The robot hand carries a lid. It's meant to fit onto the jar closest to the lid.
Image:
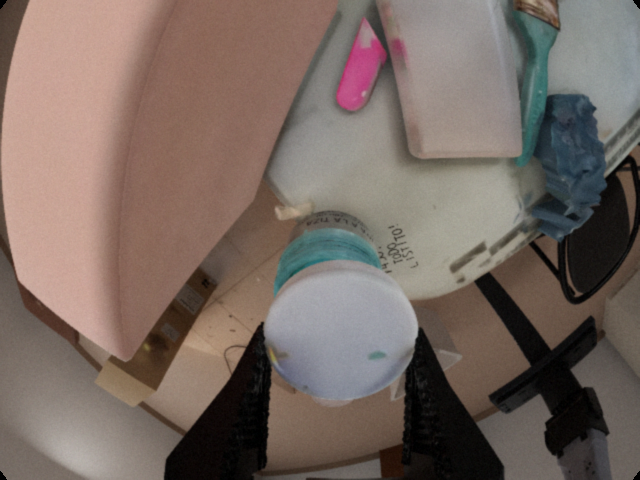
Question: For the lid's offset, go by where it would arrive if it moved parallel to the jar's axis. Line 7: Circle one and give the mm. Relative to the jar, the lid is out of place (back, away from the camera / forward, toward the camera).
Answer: Forward, toward the camera, 8.1 mm

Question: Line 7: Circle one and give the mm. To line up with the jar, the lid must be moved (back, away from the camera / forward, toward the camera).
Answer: Back, away from the camera, 8.1 mm

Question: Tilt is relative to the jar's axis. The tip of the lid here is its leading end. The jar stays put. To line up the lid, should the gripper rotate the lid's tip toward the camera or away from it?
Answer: Rotate the tip 13° toward the camera.

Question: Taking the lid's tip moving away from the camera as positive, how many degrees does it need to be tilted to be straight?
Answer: -13°

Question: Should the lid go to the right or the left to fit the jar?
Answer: It should go to the left.

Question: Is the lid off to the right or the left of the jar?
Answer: It's off to the right.
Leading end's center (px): (340, 327)
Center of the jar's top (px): (329, 303)
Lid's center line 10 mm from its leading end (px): (340, 338)
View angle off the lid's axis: 30°
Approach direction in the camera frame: [0.05, -0.41, 0.91]
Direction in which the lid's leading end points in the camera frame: [0.06, -0.19, 0.98]
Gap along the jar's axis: 30.1 mm
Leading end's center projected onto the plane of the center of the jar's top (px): (339, 292)
